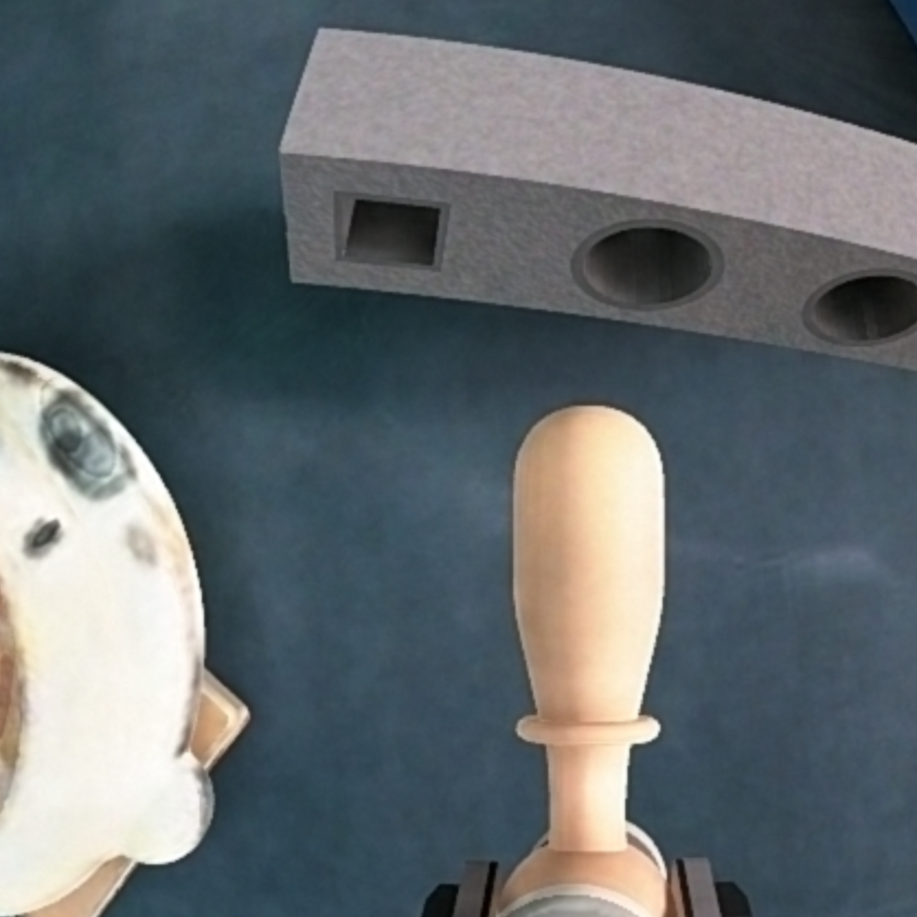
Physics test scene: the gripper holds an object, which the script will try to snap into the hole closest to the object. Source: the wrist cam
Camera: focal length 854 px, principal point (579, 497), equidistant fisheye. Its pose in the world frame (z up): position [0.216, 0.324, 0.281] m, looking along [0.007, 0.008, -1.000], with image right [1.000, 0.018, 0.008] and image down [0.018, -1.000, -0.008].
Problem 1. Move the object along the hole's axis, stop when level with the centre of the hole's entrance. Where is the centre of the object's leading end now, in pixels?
(590, 250)

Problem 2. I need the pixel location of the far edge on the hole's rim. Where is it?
(646, 304)

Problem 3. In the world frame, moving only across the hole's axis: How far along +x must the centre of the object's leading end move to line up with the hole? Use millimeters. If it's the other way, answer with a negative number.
13.7

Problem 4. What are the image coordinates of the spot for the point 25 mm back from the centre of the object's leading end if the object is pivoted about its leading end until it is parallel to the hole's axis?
(587, 524)

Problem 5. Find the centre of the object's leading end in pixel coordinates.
(588, 410)

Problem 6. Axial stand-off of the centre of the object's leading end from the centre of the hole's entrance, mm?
41.5 mm

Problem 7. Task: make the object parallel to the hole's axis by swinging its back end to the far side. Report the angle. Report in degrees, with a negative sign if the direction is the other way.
-12

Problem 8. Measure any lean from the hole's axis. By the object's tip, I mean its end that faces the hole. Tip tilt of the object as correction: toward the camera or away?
As correction, the tip should be tilted 12° away from the camera.

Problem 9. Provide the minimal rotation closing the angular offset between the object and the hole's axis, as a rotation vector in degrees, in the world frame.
[-11, 0, -1]

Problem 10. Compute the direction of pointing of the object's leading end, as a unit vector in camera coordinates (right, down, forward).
[0.00, -0.98, 0.17]

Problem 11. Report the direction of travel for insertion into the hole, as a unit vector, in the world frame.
[0.00, 0.93, -0.36]

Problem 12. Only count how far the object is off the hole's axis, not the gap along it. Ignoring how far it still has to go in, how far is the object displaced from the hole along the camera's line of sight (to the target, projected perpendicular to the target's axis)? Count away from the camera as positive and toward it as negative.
-7.0 mm

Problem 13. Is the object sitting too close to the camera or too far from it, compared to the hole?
Too close

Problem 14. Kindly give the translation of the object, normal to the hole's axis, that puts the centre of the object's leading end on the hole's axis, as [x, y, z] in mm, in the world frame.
[13.7, -2.2, -5.7]

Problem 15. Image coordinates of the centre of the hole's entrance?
(647, 268)

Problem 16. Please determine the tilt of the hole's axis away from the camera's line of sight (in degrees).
53°

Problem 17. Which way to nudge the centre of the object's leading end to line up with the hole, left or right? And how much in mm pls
right, 13.3 mm

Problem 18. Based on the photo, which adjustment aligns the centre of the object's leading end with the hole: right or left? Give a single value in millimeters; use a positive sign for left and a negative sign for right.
-13.3

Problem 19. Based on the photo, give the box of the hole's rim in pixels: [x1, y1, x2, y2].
[583, 227, 712, 304]
